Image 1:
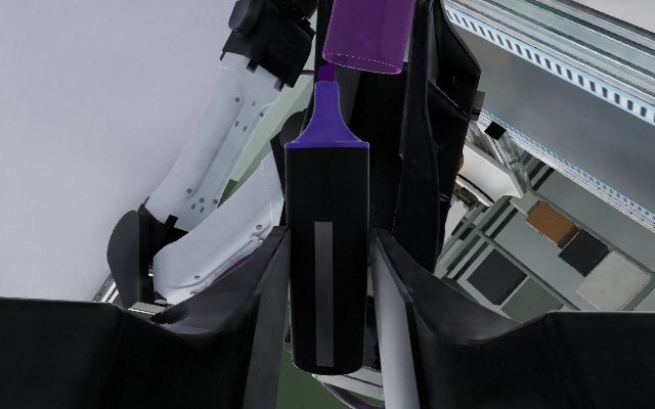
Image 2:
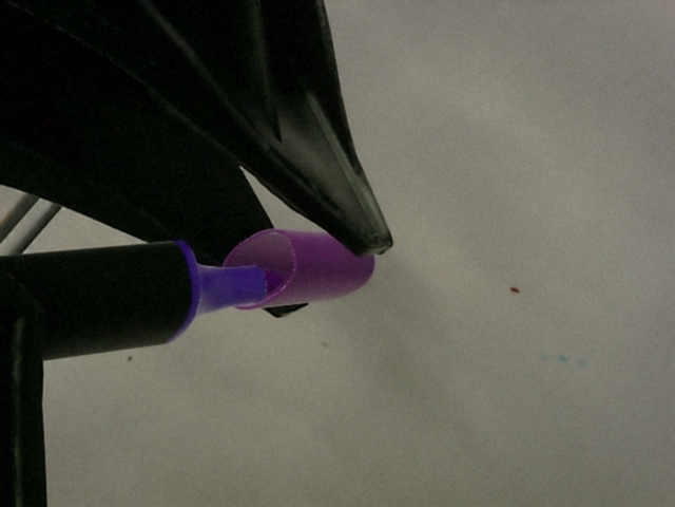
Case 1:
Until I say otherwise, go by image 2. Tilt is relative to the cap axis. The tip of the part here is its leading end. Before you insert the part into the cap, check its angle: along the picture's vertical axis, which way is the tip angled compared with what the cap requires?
Up
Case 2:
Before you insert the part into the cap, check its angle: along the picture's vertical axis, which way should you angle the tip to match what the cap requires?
Down
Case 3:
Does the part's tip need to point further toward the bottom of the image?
Yes
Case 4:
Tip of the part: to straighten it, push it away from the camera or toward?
Away
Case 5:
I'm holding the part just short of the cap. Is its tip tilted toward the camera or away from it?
Toward the camera.
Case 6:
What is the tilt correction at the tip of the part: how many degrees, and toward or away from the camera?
11.6° away from the camera
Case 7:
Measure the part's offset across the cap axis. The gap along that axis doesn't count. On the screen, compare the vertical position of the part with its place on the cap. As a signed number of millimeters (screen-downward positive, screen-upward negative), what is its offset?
+2.7 mm
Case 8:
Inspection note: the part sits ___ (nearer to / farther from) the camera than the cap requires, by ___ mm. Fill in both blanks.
Nearer to, 12.0 mm
